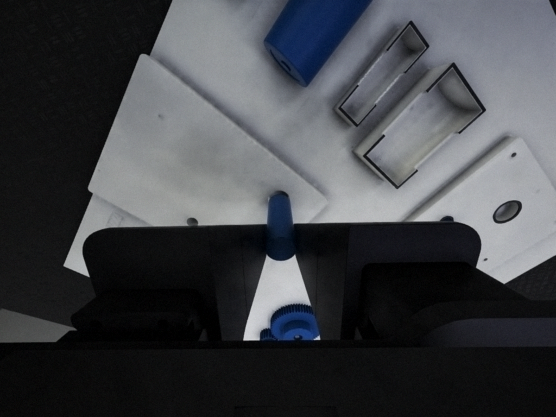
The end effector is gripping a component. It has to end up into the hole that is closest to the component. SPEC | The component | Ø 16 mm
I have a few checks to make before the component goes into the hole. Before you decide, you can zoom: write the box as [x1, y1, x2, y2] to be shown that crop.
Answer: [230, 170, 330, 270]
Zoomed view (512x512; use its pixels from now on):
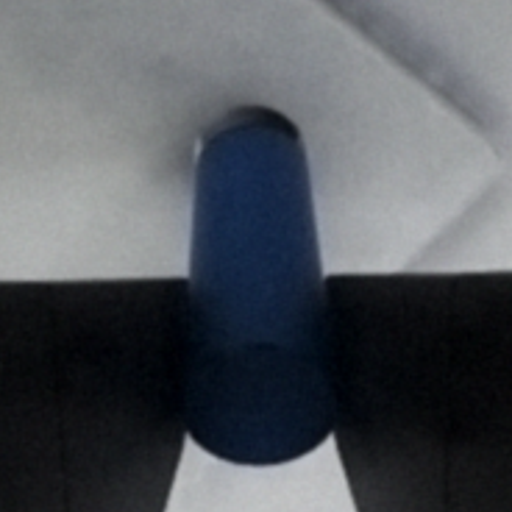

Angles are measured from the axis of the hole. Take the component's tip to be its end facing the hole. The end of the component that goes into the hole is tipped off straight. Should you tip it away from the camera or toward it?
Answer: away

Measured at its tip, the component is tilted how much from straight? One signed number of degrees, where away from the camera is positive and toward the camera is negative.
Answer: -4°

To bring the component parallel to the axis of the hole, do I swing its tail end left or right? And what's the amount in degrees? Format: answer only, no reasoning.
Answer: right, 1°

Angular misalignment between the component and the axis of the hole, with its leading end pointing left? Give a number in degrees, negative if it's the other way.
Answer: -1

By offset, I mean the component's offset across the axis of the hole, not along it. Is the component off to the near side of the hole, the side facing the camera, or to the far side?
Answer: near

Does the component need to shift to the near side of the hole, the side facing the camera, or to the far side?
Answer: far

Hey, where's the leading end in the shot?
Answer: [252, 173]

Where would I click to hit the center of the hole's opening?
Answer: [250, 158]

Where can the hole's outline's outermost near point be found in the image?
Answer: [247, 106]

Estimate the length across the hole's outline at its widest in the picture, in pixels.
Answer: 111 px

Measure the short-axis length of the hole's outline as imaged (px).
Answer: 101 px

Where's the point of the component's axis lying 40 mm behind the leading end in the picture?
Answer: [257, 354]

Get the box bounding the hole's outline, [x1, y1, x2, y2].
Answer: [194, 106, 305, 207]

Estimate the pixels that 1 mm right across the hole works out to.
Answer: 6.6

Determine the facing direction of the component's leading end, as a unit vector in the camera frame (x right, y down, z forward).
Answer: [-0.01, -0.50, 0.87]

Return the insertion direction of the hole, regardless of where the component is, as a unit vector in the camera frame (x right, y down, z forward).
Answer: [-0.02, -0.44, 0.90]

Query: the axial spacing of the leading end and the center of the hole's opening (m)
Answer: 0.0105 m

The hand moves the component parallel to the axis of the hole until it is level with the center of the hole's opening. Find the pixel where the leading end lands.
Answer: [250, 144]
